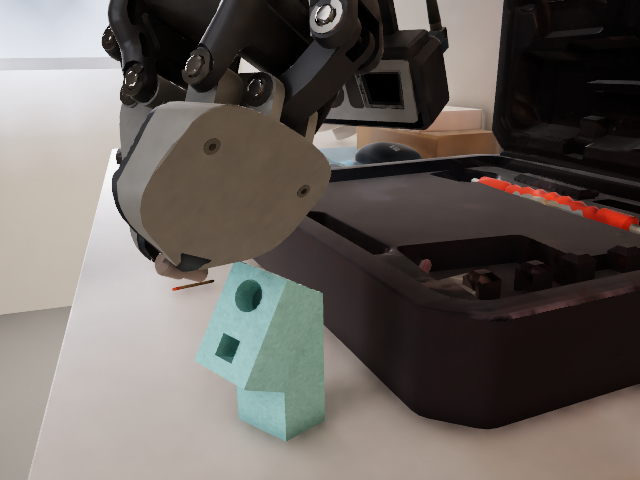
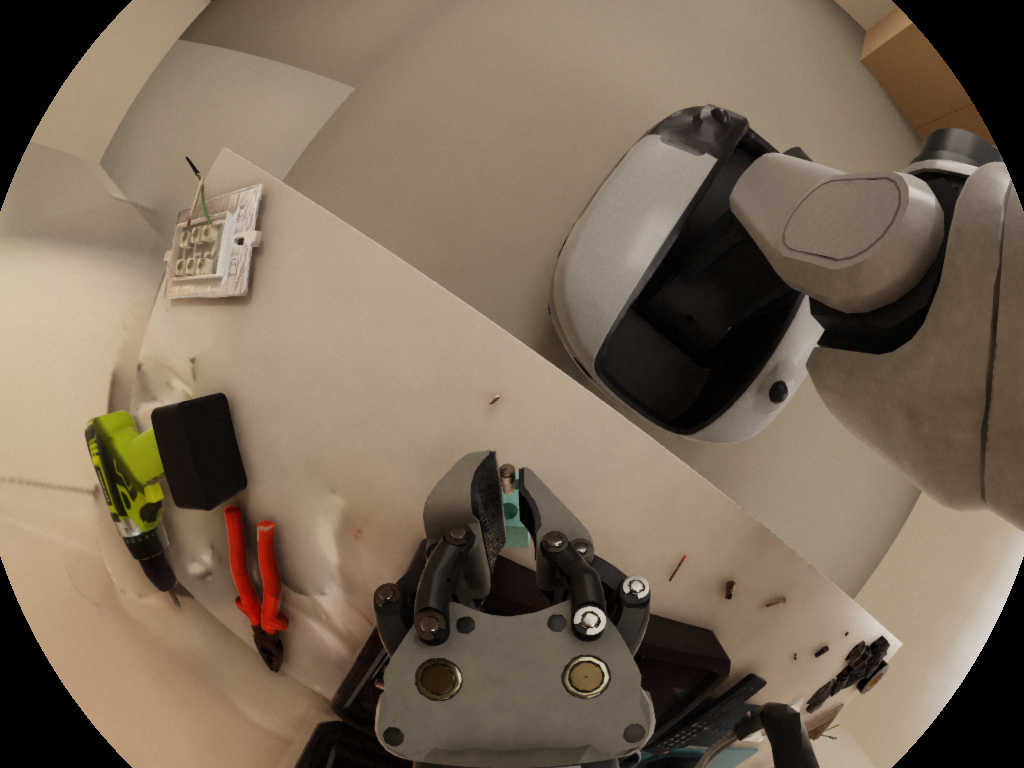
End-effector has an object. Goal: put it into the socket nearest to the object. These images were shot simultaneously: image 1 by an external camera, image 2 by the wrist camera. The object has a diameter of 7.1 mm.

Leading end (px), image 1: [202, 273]
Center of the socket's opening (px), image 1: [248, 295]
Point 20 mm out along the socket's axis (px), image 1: [208, 284]
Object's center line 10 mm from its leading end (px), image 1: [178, 266]
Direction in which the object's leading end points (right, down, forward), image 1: [0.51, 0.23, 0.83]
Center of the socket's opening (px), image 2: [507, 511]
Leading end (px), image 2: [508, 490]
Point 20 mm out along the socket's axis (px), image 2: [504, 488]
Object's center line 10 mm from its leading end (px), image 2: [507, 477]
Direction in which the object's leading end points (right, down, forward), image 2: [0.05, 0.82, 0.57]
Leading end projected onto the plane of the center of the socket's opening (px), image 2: [511, 515]
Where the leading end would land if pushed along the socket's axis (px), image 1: [245, 286]
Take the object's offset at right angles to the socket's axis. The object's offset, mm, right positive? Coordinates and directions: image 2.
1.9 mm
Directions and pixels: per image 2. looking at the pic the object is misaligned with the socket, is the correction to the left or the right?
to the left
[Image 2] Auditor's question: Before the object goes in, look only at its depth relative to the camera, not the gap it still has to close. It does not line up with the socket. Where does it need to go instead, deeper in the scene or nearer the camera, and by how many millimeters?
Deeper in the scene, 2.9 mm
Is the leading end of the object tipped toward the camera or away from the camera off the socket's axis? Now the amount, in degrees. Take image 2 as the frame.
Toward, 2 degrees
